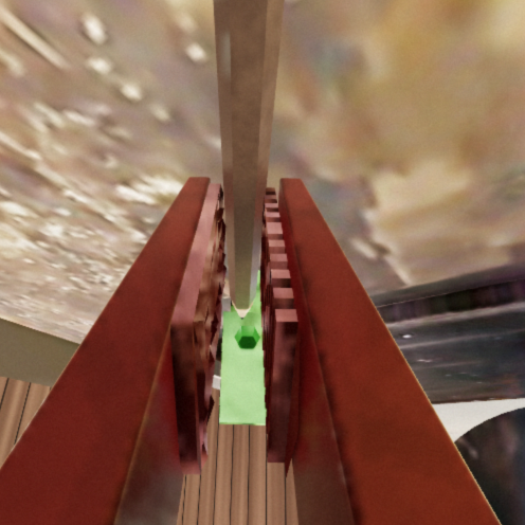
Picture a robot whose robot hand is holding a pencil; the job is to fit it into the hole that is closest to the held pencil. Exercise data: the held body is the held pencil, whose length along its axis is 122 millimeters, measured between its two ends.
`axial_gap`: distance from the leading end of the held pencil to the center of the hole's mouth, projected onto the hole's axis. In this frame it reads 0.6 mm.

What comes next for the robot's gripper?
Tilt the pencil's rear end 9° down in the image, pivoting on its leading end. Move the pencil 1.6 mm right and 5.8 mm down in the image. Then slide it straight in.
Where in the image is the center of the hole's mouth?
[247, 337]
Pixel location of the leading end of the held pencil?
[242, 318]
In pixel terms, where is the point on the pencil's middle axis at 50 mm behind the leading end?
[243, 240]
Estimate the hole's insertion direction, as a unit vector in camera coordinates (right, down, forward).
[0.01, 0.27, 0.96]
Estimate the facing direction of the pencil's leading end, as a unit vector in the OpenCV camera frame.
[-0.01, 0.42, 0.91]
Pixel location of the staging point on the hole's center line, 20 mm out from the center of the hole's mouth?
[247, 328]
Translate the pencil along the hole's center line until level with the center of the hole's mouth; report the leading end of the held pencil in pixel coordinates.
[242, 319]
